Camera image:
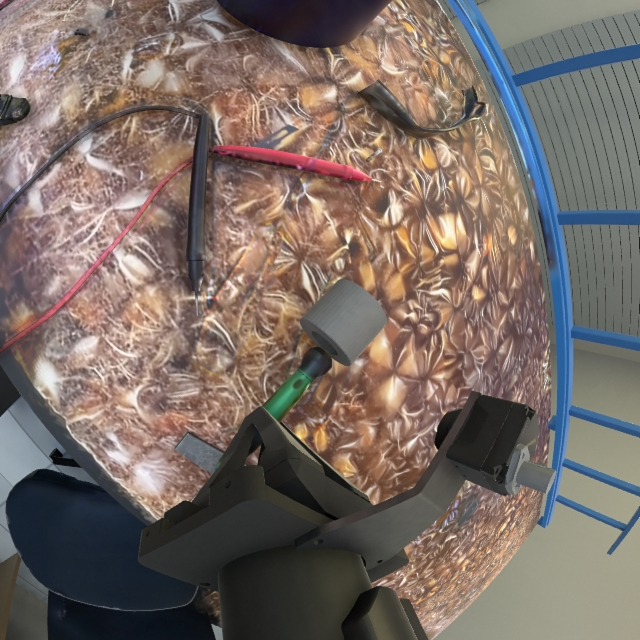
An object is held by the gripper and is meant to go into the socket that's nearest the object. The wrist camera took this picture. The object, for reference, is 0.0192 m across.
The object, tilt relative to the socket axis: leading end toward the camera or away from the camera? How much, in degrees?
away, 1 deg
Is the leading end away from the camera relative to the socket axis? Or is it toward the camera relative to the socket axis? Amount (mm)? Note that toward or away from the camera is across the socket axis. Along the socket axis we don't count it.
Unclear from this view: somewhere between 7.0 mm toward and 6.0 mm away. A closer look or another angle would help.
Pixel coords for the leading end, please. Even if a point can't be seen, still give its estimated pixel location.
(324, 353)
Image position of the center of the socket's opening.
(324, 343)
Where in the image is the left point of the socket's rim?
(311, 331)
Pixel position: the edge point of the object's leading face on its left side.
(314, 345)
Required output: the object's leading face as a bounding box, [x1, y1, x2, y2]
[314, 345, 333, 361]
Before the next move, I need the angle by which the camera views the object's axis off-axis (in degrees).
78 deg
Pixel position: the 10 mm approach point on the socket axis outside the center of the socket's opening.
(313, 354)
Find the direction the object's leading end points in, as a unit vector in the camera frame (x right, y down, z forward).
[0.64, -0.71, 0.28]
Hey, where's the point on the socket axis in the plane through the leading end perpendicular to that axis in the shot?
(319, 348)
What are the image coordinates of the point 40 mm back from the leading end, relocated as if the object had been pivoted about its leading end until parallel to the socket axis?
(281, 399)
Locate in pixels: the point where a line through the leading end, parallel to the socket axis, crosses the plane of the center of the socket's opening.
(328, 348)
